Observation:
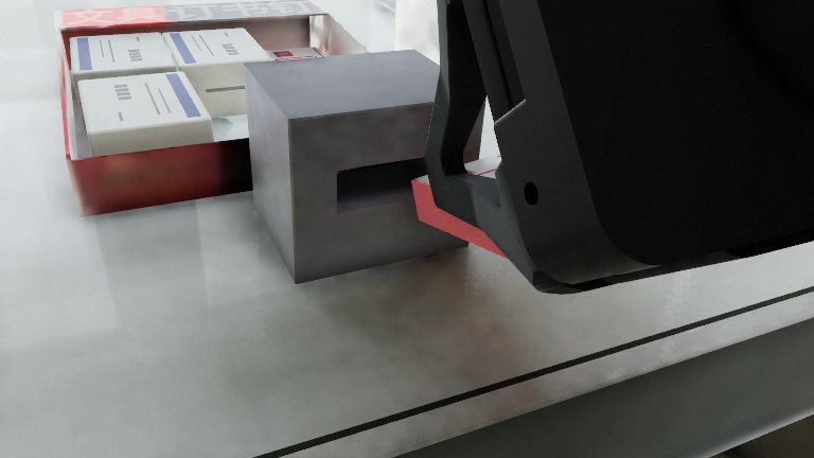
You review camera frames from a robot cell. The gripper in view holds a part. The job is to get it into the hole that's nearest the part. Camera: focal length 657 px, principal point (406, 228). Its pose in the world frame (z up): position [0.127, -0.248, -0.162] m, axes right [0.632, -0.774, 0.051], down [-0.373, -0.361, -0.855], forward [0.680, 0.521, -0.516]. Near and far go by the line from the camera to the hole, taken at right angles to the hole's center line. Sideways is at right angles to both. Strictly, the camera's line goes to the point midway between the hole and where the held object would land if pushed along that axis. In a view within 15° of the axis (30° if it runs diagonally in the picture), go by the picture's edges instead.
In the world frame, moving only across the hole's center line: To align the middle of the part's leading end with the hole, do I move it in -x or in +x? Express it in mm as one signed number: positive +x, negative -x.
-18.6

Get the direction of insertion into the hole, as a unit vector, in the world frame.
[0.43, 0.90, 0.00]

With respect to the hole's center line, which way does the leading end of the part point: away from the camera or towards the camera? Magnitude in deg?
Away, 14°

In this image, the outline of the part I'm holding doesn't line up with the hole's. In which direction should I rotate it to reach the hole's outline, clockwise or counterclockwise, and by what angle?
Clockwise, 7°.

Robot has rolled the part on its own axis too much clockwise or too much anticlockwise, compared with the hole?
anticlockwise

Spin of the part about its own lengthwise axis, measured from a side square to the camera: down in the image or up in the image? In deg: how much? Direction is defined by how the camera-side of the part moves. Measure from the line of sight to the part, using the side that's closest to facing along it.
Down, 30°

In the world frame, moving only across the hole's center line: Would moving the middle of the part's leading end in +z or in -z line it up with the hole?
+z

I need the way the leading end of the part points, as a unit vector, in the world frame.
[0.42, 0.85, -0.31]

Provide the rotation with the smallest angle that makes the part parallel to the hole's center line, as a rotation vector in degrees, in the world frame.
[16, -8, 1]

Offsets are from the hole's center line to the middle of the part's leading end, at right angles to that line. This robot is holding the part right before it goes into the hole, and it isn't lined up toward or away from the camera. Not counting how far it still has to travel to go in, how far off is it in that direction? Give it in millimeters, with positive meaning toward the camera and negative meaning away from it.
-15.3 mm

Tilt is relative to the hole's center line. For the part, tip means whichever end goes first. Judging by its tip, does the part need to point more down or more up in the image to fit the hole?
up

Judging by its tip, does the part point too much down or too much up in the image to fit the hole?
down

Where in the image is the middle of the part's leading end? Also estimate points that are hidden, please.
(460, 186)

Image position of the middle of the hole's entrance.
(388, 183)

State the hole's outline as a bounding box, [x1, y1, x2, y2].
[336, 154, 438, 213]

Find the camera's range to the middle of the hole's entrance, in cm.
18.7 cm

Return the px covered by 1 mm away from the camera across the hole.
2.8

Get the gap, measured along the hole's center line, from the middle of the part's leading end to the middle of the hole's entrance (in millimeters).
5.2 mm

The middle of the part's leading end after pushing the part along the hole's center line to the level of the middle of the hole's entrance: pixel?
(451, 178)

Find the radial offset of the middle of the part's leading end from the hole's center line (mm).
20.7 mm
